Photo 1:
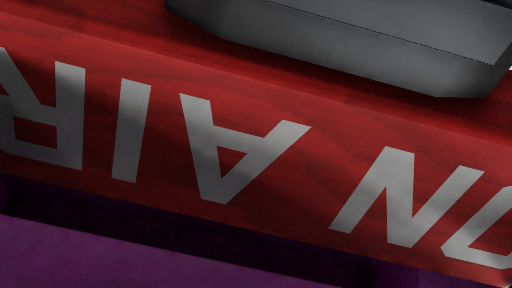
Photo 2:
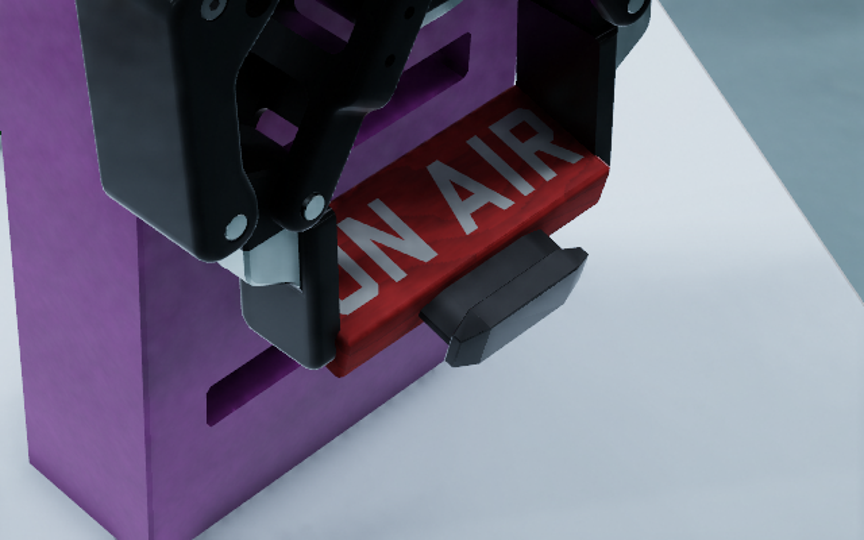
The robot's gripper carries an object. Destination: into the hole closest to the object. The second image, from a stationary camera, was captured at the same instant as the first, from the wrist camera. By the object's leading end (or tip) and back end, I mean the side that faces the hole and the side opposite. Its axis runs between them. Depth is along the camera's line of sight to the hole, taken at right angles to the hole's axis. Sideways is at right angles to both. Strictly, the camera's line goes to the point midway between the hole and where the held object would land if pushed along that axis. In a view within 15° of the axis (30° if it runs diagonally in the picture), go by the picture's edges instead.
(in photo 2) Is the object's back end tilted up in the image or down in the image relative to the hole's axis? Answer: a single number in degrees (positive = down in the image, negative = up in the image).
6.8

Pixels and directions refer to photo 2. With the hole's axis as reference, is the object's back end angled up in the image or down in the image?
down

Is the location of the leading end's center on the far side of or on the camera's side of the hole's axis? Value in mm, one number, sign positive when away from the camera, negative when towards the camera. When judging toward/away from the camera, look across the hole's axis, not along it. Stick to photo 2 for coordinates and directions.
-5

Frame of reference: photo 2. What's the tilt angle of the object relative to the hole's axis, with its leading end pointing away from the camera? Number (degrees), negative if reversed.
-8.3

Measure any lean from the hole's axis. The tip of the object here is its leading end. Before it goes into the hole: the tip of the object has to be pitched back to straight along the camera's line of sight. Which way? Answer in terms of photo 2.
Away from the lens

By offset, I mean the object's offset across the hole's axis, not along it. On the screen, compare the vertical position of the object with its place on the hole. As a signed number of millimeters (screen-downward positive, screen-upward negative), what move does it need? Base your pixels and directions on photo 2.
-3 mm

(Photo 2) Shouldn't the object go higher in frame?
Yes

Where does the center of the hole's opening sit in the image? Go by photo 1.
(207, 220)

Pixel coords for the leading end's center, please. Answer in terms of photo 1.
(260, 198)

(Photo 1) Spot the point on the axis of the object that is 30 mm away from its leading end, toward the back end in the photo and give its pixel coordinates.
(339, 33)

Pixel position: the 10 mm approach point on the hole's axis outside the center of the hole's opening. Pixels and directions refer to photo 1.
(217, 196)

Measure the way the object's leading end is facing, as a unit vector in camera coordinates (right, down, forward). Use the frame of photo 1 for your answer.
[-0.25, 0.61, 0.75]

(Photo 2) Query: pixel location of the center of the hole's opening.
(341, 133)

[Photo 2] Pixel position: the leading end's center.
(382, 180)

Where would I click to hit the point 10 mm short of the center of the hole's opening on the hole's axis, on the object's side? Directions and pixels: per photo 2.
(376, 157)

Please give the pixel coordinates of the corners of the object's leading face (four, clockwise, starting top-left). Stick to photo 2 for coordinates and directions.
(248, 249), (517, 79), (505, 117), (240, 287)

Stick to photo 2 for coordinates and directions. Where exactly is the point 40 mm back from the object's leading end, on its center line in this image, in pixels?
(523, 312)

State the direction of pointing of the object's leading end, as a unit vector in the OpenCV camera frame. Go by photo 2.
[-0.68, -0.65, 0.33]

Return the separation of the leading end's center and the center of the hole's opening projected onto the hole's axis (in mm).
17 mm

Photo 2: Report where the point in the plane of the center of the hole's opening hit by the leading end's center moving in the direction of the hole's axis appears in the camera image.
(323, 137)

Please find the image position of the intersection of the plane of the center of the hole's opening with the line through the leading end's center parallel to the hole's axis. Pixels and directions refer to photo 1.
(236, 237)
